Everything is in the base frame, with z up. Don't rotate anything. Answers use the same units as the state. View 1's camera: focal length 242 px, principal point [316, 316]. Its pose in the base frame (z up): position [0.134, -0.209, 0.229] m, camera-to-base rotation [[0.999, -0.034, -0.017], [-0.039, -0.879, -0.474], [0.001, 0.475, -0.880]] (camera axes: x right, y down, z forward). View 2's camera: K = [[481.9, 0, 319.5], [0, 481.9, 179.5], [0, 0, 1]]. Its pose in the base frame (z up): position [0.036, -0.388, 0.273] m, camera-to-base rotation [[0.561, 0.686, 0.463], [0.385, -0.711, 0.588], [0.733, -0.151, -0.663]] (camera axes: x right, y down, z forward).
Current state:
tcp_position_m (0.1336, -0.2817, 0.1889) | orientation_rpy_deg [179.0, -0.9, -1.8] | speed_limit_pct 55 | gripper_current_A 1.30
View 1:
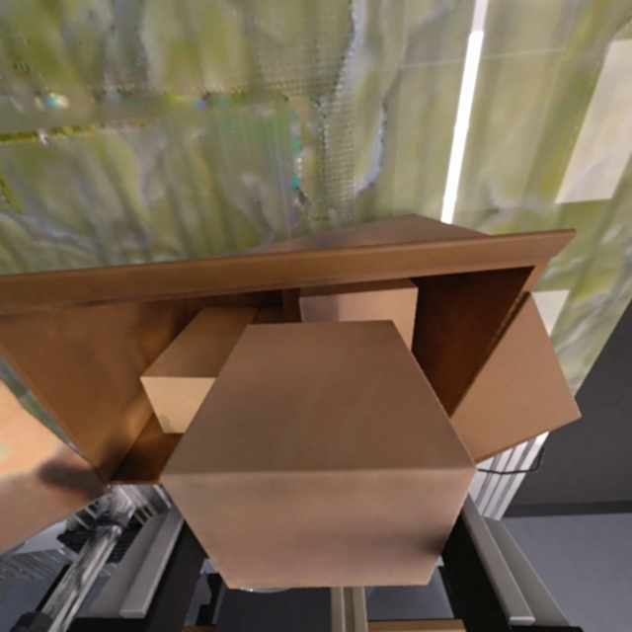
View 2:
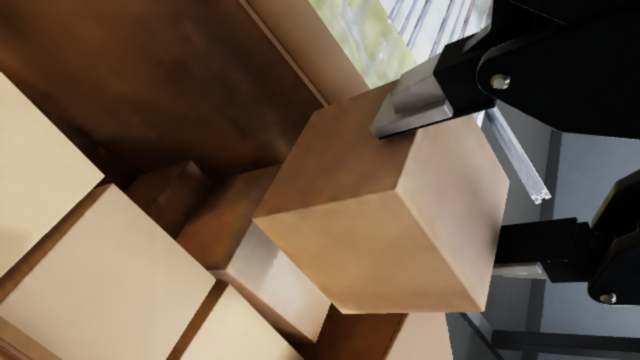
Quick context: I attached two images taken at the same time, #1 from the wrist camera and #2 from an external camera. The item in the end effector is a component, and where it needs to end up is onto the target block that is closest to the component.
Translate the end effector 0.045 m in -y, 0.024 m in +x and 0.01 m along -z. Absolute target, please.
(0.1576, -0.3267, 0.1789)
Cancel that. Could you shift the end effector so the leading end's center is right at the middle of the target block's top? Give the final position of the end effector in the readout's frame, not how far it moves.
(0.1151, -0.2851, 0.1023)
